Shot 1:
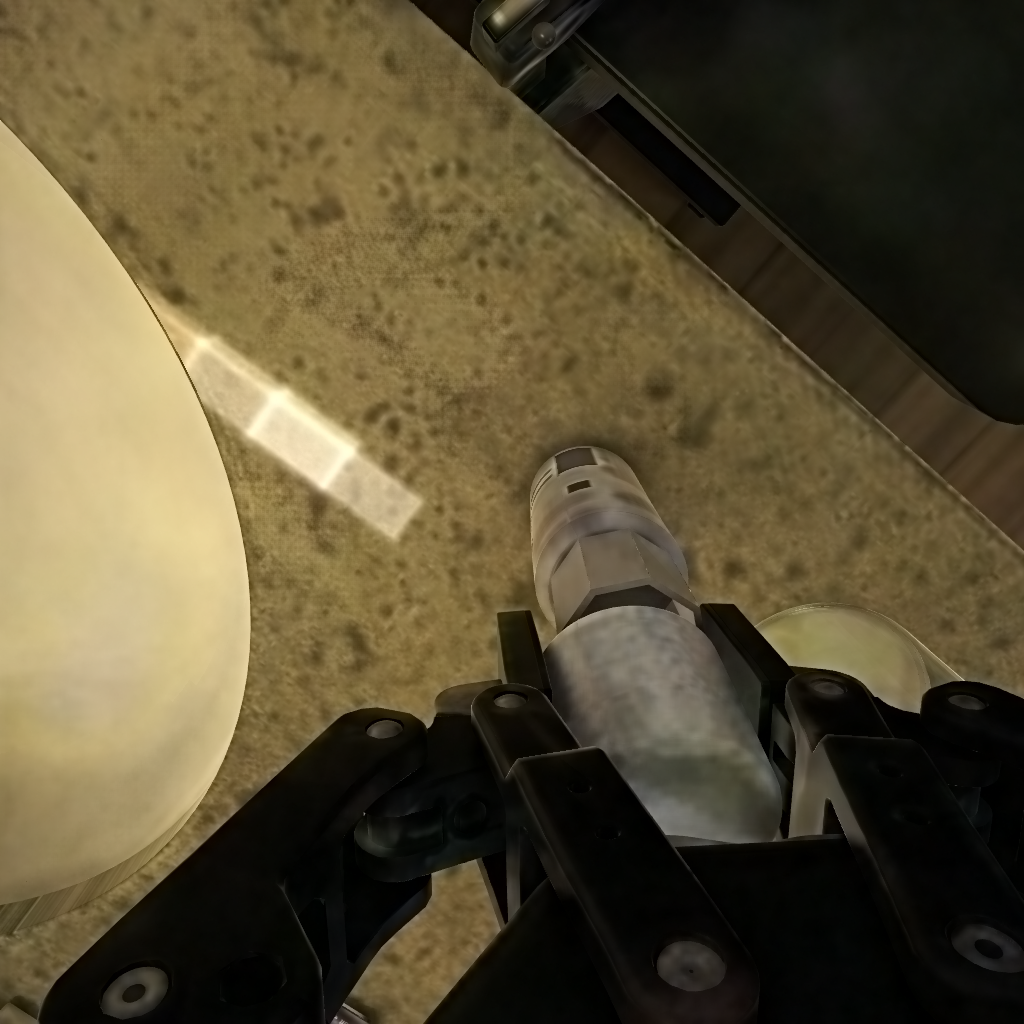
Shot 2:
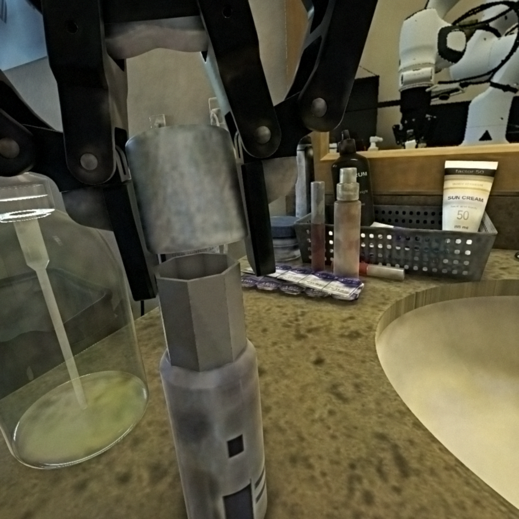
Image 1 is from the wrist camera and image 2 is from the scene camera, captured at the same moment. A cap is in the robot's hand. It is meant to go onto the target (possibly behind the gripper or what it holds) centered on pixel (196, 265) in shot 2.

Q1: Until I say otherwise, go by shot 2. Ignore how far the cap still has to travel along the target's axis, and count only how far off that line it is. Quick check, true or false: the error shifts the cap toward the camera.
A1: False

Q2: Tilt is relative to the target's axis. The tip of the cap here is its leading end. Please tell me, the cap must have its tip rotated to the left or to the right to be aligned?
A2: To the left.

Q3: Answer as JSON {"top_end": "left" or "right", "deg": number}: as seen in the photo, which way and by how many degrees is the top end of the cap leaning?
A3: {"top_end": "left", "deg": 3}

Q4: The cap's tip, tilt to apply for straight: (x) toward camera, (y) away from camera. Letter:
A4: y

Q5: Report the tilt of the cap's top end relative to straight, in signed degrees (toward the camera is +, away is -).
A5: -11°

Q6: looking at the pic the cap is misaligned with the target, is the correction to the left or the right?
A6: to the left
